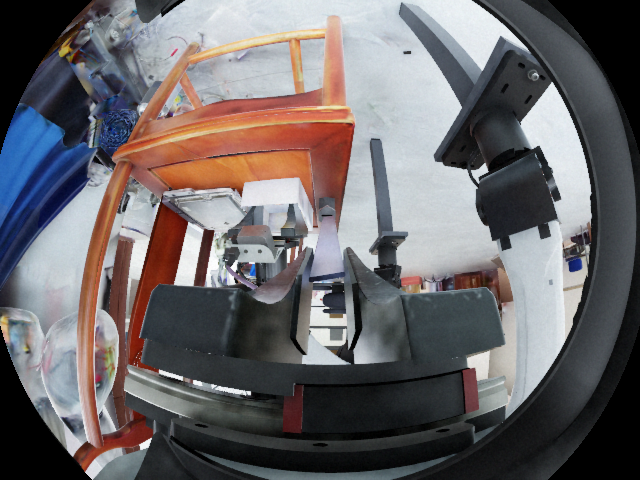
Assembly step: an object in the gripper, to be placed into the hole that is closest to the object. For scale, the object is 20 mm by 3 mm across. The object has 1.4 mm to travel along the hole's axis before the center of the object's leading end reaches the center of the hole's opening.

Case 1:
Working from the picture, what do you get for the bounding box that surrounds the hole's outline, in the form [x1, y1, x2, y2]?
[321, 214, 332, 217]
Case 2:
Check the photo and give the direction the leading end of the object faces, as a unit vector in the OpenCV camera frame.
[0.04, -0.21, 0.98]
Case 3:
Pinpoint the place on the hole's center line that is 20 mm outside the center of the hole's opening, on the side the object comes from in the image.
x=327, y=217
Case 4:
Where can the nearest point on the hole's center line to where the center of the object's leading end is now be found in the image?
x=327, y=216
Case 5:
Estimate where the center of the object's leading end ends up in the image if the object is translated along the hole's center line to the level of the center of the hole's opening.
x=328, y=217
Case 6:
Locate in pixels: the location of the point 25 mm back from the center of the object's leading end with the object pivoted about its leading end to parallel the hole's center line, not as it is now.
x=328, y=219
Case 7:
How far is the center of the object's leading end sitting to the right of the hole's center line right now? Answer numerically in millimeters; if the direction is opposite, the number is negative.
2.5
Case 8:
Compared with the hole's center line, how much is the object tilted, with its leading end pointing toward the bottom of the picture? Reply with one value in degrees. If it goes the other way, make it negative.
1
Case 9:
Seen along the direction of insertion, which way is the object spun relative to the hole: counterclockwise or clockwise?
It's spun counterclockwise.
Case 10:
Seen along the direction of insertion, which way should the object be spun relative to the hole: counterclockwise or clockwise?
It should be spun clockwise.
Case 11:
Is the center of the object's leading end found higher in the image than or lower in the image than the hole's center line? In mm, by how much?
2.0 mm lower
